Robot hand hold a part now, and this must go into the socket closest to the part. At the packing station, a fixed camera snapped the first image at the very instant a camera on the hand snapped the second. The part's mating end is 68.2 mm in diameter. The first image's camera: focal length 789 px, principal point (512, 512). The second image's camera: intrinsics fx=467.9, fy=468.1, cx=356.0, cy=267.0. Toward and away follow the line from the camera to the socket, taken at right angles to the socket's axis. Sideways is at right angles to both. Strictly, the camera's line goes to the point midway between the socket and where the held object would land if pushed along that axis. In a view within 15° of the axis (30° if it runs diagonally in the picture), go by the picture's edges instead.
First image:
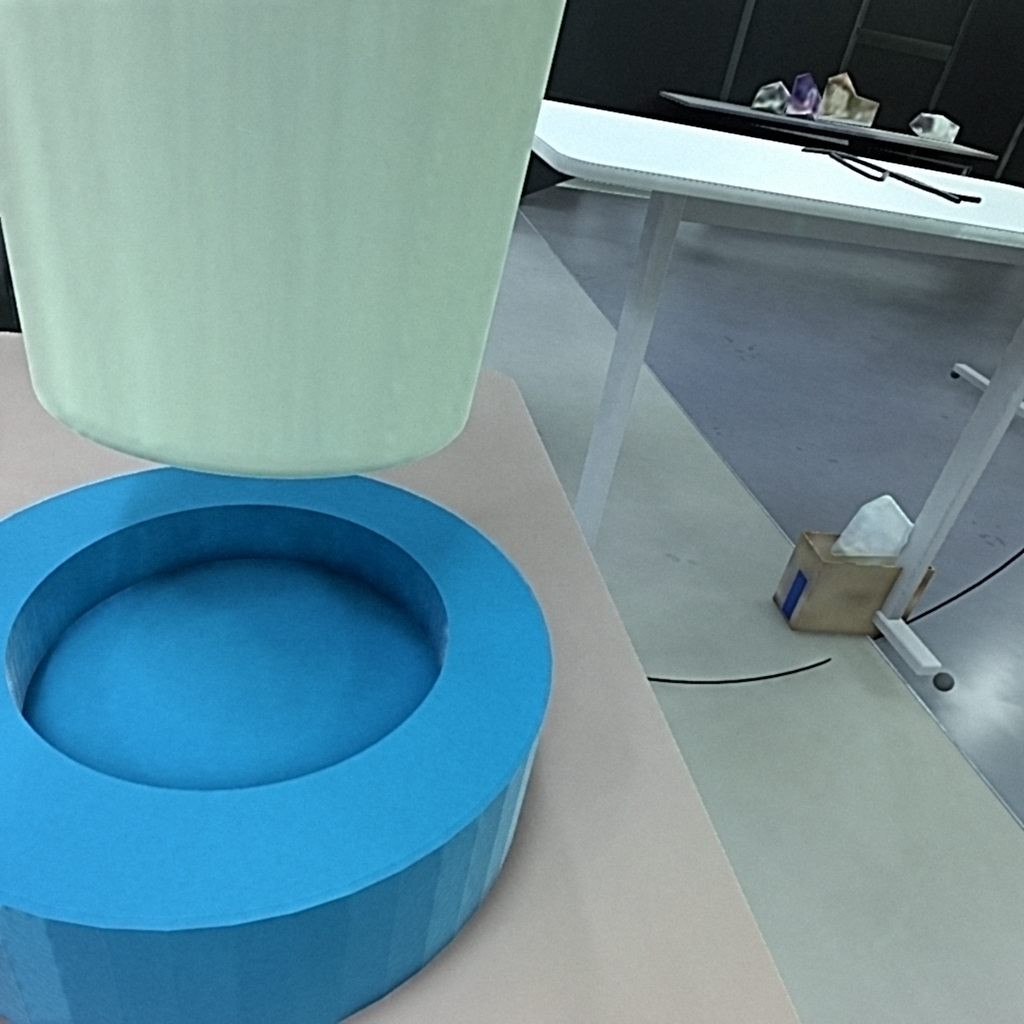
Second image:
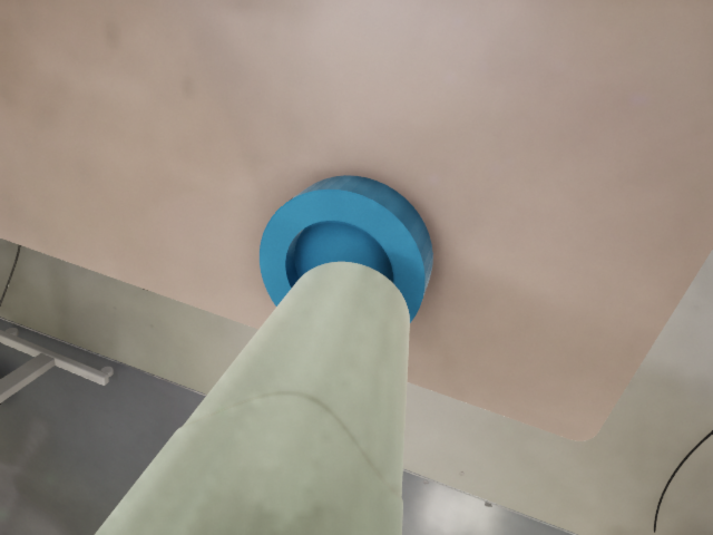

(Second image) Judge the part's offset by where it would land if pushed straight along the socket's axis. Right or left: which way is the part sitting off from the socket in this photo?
right
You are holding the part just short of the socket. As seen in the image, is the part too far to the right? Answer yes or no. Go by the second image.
Yes
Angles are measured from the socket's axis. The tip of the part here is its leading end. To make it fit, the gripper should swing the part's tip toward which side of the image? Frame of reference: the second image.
Right
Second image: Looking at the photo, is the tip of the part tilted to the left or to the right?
To the left.
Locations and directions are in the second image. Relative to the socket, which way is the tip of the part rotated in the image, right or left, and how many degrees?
Left, 6.3 degrees
